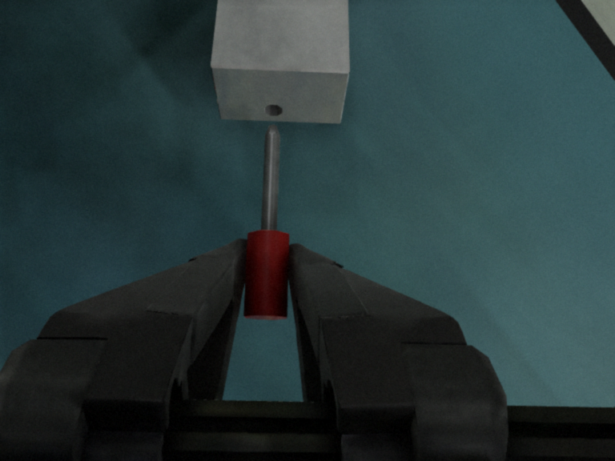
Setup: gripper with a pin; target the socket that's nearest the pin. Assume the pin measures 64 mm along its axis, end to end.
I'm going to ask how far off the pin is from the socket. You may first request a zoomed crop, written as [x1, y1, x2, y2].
[170, 20, 380, 230]
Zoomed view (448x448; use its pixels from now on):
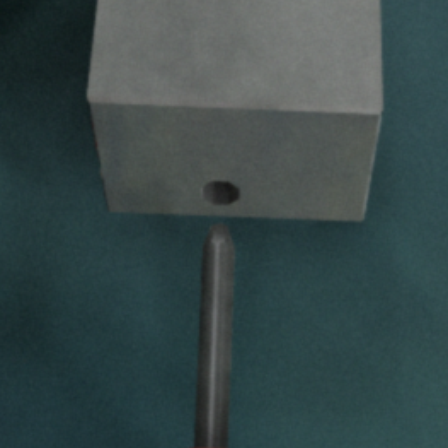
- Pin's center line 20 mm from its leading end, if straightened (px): (214, 337)
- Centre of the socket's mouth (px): (220, 193)
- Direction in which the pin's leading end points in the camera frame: [0.02, -0.97, 0.26]
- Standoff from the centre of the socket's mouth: 11.4 mm
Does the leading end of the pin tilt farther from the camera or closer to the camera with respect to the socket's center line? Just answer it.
Closer
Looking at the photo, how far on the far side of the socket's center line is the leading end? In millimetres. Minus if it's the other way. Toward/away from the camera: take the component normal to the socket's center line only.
-6.9
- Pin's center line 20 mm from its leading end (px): (215, 345)
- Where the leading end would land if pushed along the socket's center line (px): (222, 167)
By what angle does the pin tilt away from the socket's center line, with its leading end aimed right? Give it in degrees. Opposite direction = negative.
-1
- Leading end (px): (219, 226)
